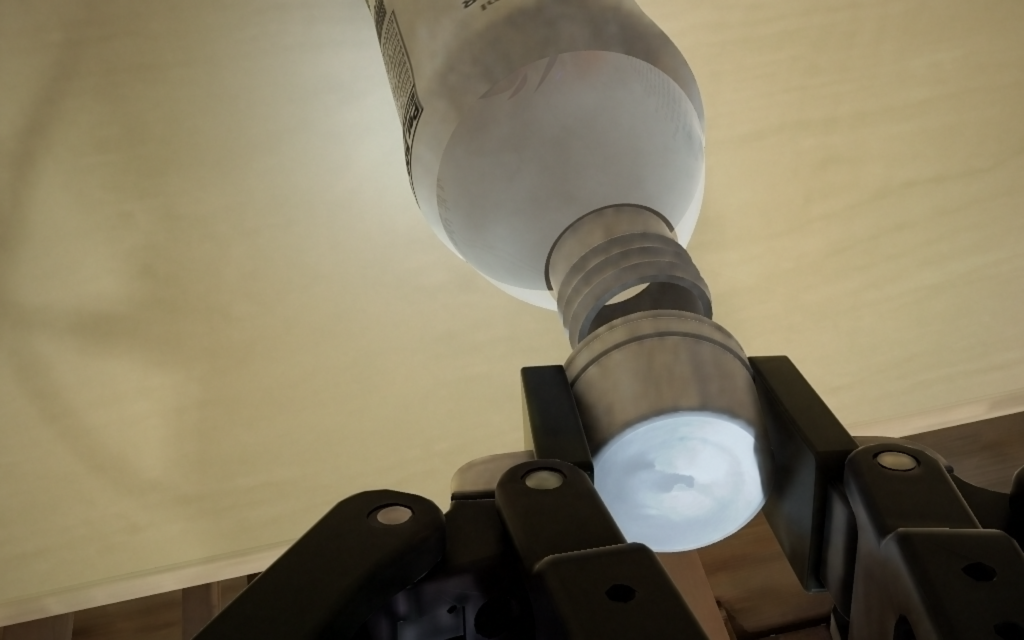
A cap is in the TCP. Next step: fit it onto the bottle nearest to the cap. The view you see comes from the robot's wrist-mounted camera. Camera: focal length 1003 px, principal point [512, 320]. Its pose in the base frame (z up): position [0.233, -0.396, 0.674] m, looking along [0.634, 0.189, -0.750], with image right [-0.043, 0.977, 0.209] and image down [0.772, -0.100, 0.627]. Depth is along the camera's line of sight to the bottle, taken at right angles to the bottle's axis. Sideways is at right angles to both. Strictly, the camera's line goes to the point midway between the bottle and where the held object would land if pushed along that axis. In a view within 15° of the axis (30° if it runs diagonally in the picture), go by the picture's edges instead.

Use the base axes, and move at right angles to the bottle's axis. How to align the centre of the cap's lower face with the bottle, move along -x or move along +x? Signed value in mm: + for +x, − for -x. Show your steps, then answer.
Move right ≈ 3.3 mm, along [-0.44, 0.90, 0.00]
Move farther from the camera ≈ 0.5 mm, along [0.90, 0.44, 0.00]
x: 3.3 × -0.44 + 0.5 × 0.9 = -1.0 mm
Answer: -1.0
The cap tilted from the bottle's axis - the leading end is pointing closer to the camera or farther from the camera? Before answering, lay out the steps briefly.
If it were straight, the cap would be seen about 48° from end-on
It's seen about 39° from end-on
Its tail end leans 48 - 39 = 9° closer to the camera, so its leading end points farther from the camera
Answer: farther
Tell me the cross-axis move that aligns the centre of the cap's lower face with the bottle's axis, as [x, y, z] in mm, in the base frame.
[-1.0, 3.2, 0.0]
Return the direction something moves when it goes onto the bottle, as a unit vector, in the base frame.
[0.00, 0.00, -1.00]
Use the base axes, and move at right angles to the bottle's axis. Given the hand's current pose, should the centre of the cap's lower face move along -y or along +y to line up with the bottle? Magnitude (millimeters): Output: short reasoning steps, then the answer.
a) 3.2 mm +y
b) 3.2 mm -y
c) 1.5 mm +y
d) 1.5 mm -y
Move right ≈ 3.3 mm, along [-0.44, 0.90, 0.00]
Move farther from the camera ≈ 0.5 mm, along [0.90, 0.44, 0.00]
y: 3.3 × 0.9 + 0.5 × 0.44 = 3.2 mm
Answer: a
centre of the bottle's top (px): [645, 330]
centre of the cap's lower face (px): [652, 389]
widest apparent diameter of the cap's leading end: 197 px
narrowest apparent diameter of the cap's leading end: 152 px
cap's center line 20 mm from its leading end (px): [675, 471]
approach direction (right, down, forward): [-0.21, -0.63, 0.75]
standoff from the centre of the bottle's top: 13.9 mm
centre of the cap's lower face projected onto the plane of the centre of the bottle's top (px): [628, 337]
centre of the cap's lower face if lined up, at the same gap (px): [671, 383]
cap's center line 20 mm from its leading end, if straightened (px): [693, 478]
